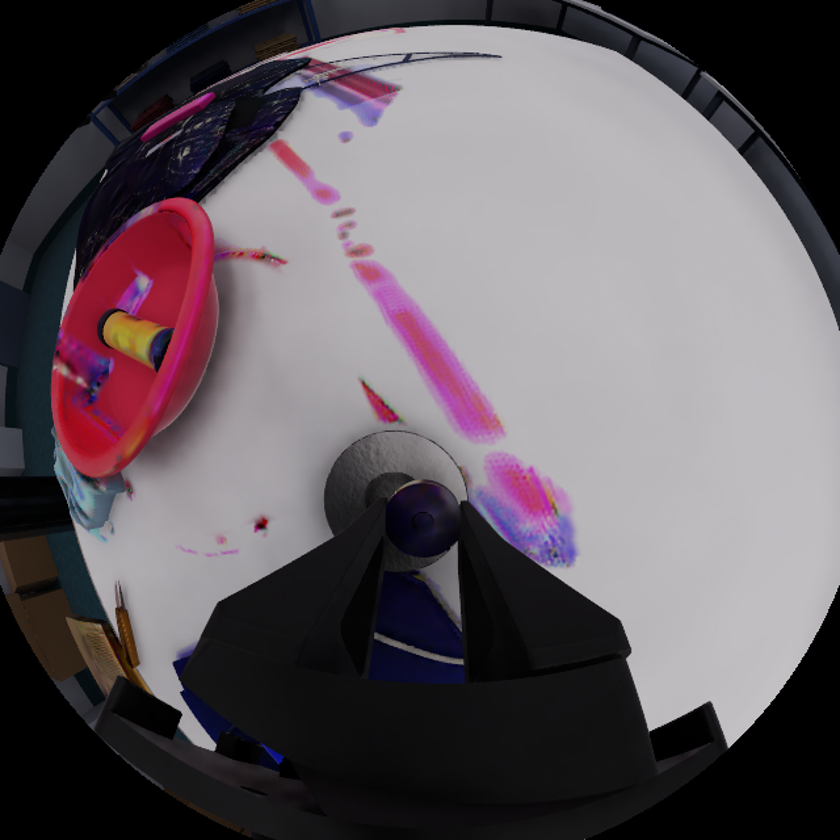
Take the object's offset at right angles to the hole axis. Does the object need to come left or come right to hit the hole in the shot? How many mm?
Left, 13 mm
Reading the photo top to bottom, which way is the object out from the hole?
Toward the bottom
